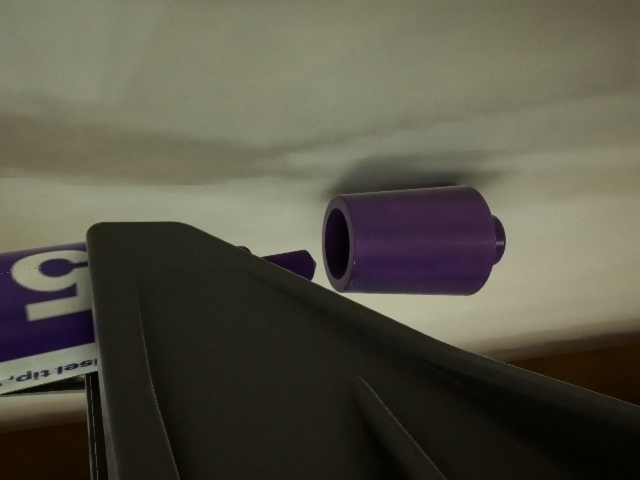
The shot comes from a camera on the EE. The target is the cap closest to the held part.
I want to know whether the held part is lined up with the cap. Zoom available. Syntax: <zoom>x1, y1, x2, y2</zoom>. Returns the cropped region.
<zoom>240, 160, 440, 360</zoom>
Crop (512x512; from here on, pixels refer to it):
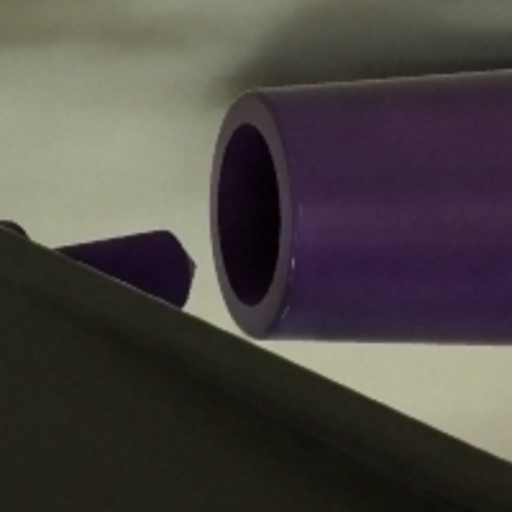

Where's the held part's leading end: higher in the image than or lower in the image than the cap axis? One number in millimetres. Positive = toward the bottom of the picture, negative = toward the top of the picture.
3.0

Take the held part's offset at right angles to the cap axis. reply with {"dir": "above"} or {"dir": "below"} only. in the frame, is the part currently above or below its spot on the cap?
{"dir": "below"}

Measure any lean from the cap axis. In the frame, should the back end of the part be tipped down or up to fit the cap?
up

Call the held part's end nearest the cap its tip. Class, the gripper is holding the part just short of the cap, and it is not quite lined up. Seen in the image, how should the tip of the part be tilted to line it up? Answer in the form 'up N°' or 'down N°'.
down 7°

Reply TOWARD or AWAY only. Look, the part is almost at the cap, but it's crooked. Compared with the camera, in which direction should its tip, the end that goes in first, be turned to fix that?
TOWARD

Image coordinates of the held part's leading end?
(196, 265)

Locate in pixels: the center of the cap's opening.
(247, 215)

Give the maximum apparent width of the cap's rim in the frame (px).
183 px

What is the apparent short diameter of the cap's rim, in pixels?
63 px

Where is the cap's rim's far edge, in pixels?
(217, 217)

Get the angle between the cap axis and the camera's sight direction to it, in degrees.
70°

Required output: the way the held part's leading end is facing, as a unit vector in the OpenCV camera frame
[0.84, -0.14, 0.52]

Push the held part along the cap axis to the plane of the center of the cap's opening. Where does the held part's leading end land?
(249, 263)

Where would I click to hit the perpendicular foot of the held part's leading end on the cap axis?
(194, 216)
